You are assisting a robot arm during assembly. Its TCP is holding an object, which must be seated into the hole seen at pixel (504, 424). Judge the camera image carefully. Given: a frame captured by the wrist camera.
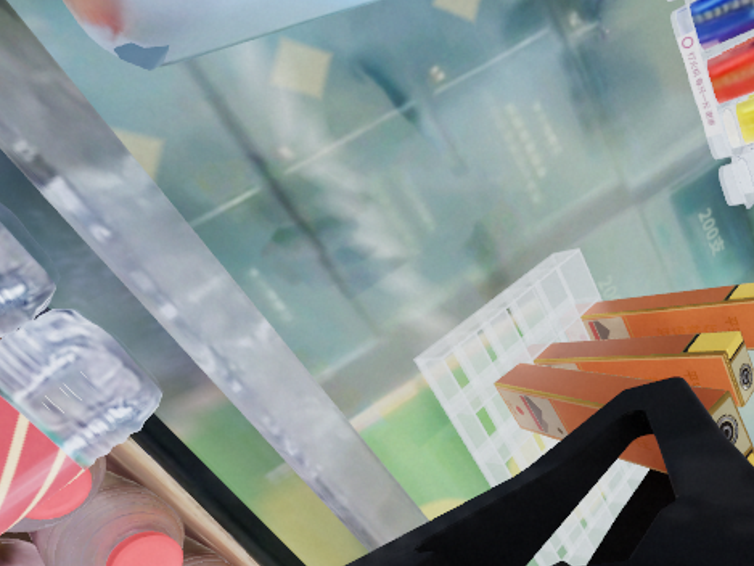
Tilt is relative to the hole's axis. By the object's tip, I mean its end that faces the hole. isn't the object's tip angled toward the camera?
no
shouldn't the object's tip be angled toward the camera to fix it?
yes
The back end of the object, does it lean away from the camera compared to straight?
No
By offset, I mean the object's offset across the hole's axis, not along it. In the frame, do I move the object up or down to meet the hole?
down
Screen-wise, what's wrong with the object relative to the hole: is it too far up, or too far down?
It's too far up on the screen.
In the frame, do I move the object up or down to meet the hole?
down
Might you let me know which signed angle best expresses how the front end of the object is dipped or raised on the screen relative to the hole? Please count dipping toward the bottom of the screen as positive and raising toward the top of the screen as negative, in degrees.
-6°
